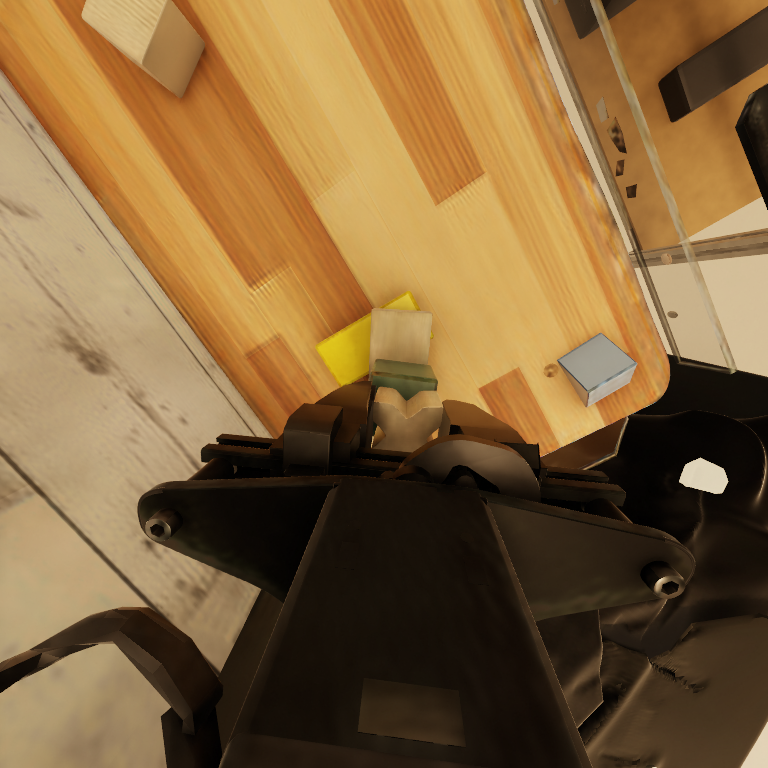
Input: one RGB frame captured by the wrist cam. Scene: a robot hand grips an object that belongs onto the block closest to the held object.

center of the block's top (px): (399, 409)
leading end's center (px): (405, 416)
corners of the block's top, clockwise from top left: (370, 371), (439, 380), (428, 444), (363, 436)
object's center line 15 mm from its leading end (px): (405, 428)
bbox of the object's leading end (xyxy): [374, 385, 437, 447]
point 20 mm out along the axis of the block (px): (399, 427)
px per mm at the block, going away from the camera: 2.2
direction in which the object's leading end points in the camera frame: [0.06, -0.21, 0.98]
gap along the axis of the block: 3.2 mm
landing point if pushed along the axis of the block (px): (404, 413)

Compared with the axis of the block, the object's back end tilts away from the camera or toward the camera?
toward

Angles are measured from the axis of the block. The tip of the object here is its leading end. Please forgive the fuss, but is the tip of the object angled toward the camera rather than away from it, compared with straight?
No

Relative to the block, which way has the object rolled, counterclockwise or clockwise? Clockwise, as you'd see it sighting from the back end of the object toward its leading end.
counterclockwise

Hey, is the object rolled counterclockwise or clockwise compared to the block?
counterclockwise

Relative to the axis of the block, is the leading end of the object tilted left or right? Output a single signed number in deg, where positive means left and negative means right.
0

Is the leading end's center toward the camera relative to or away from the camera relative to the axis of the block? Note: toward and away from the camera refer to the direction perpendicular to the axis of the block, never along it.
away

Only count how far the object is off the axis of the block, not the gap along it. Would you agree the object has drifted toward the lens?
No

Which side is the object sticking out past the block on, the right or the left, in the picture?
right

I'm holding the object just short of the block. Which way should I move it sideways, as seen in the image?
Left.
